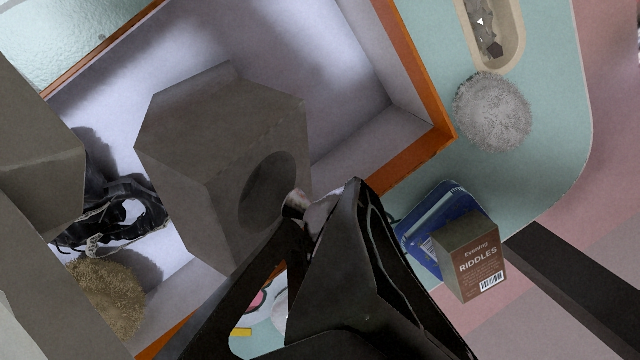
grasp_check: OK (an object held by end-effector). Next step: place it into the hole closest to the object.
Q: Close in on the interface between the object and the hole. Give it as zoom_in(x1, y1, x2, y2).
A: zoom_in(190, 60, 370, 240)
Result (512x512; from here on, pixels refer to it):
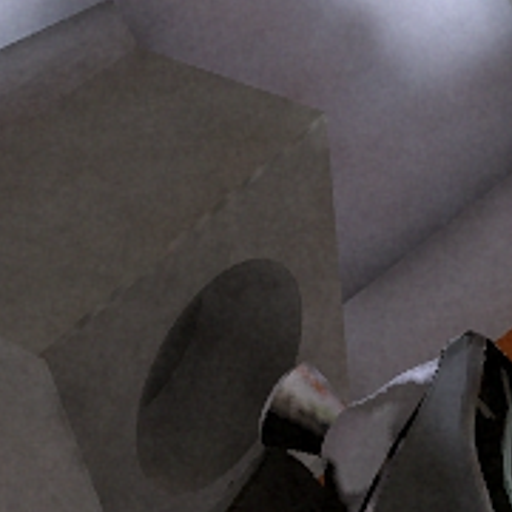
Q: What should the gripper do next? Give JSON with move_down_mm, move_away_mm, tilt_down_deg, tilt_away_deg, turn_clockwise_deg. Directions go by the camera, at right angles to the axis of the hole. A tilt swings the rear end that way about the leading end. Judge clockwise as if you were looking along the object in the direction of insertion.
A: {"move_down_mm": 0.7, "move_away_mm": -0.5, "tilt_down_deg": -2, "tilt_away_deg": -7, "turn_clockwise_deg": 0}
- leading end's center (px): [282, 401]
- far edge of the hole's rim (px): [279, 404]
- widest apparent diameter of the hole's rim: 258 px
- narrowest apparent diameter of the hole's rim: 131 px
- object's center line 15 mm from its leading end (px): [375, 452]
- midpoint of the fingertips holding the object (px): [389, 423]
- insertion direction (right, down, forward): [-0.83, -0.37, 0.41]
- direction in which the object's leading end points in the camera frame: [-0.85, -0.44, 0.30]
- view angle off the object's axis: 70 deg
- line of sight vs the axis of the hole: 60 deg
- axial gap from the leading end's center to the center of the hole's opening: 9 mm
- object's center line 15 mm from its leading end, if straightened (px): [373, 446]
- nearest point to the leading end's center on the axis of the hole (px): [278, 404]
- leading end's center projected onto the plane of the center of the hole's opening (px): [230, 374]
